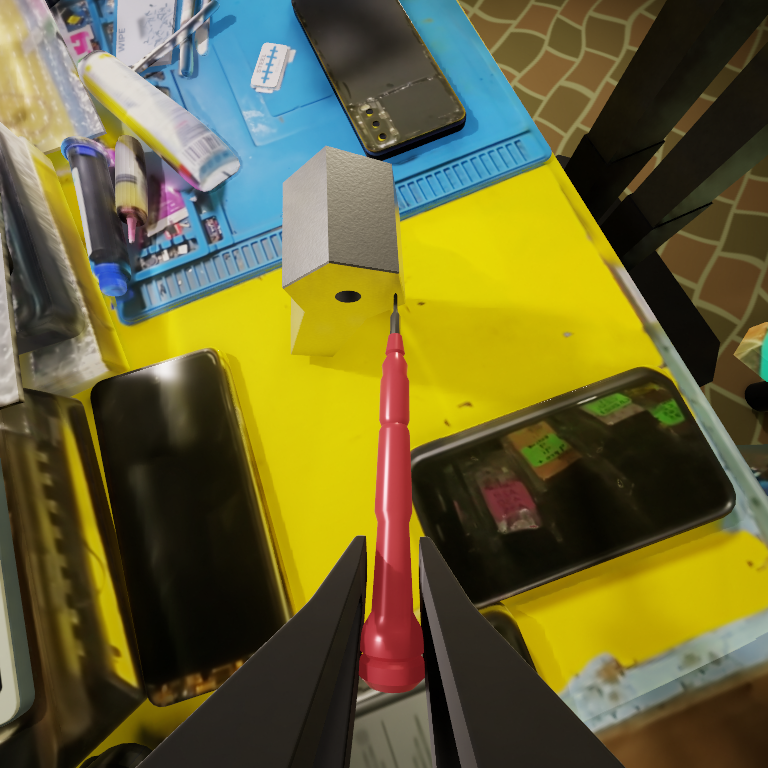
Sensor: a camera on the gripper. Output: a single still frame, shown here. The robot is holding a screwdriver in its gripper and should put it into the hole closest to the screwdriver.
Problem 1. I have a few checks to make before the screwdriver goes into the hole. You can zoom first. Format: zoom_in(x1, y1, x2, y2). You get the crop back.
zoom_in(320, 240, 500, 420)
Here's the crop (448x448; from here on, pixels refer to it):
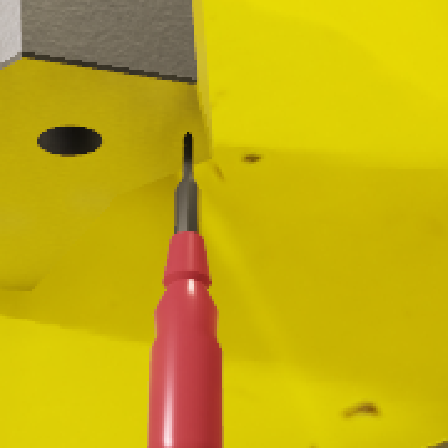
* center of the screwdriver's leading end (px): [188, 130]
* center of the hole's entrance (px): [70, 141]
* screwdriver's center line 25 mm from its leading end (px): [186, 270]
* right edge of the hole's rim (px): [102, 140]
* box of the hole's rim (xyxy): [36, 125, 102, 156]
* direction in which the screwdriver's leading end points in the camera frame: [0.02, -0.91, 0.41]
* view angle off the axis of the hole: 63.4 deg
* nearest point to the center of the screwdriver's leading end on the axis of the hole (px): [70, 150]
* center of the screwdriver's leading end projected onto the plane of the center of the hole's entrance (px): [187, 121]
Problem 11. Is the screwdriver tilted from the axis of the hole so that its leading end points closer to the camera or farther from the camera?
farther
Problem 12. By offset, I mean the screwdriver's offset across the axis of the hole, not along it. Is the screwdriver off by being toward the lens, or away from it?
Toward the lens, 4.9 mm.
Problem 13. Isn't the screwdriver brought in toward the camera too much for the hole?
Yes
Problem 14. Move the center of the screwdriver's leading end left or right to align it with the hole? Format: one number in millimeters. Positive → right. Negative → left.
-18.8
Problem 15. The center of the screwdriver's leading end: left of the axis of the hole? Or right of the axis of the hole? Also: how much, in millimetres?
18.8 mm right
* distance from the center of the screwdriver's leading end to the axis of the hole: 19.4 mm
